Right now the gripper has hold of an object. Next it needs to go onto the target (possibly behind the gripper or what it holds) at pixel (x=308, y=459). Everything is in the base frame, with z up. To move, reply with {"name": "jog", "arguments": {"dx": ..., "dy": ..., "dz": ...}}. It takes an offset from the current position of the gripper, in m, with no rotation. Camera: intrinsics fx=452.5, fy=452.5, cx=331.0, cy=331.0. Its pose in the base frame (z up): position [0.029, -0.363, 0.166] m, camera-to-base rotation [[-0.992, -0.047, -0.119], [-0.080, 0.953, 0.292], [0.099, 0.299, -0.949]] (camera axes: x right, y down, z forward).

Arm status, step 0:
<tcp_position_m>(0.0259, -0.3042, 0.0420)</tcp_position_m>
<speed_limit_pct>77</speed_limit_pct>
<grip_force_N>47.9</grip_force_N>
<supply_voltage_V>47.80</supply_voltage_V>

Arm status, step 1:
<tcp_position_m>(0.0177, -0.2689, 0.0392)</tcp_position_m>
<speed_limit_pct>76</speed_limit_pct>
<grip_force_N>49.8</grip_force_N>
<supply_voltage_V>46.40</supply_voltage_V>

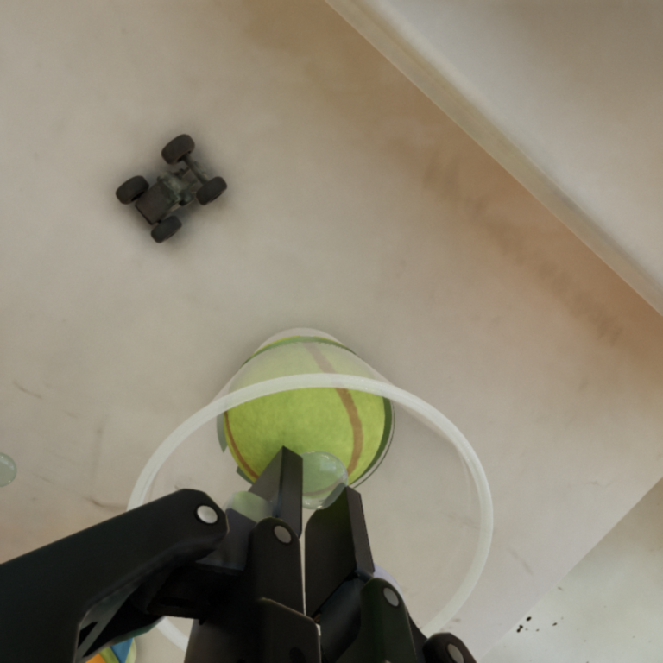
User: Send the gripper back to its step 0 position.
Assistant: {"name": "jog", "arguments": {"dx": 0.0082, "dy": -0.0353, "dz": 0.0028}}
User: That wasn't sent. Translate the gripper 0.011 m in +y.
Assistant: {"name": "jog", "arguments": {"dx": 0.0000, "dy": 0.0110, "dz": 0.0000}}
